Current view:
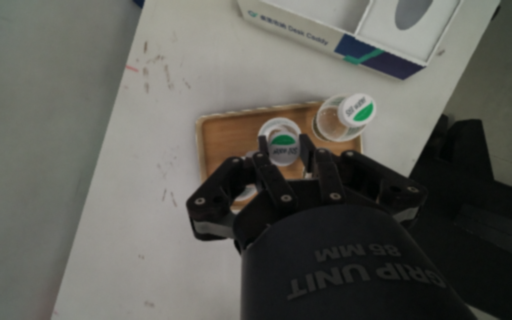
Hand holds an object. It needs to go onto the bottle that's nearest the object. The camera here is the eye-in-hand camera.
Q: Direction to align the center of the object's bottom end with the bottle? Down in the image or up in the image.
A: Up
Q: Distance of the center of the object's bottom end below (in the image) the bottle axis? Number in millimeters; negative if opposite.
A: +11.0
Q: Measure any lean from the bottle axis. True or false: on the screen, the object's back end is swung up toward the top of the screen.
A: True
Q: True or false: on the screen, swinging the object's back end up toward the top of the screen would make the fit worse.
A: True
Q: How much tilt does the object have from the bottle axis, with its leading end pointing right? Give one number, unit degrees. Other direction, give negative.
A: -10
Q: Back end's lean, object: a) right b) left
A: a
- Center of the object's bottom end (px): [282, 149]
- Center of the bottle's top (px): [275, 138]
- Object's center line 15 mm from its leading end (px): [284, 147]
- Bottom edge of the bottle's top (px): [274, 151]
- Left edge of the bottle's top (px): [262, 138]
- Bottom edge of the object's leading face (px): [282, 166]
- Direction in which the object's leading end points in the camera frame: [0.00, 0.11, 0.99]
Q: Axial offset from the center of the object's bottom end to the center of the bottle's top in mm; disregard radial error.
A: Unclear from nearly end-on: about 0 to 16 mm. A side view would help.
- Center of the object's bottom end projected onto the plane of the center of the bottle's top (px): [282, 149]
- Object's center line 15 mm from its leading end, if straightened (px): [281, 150]
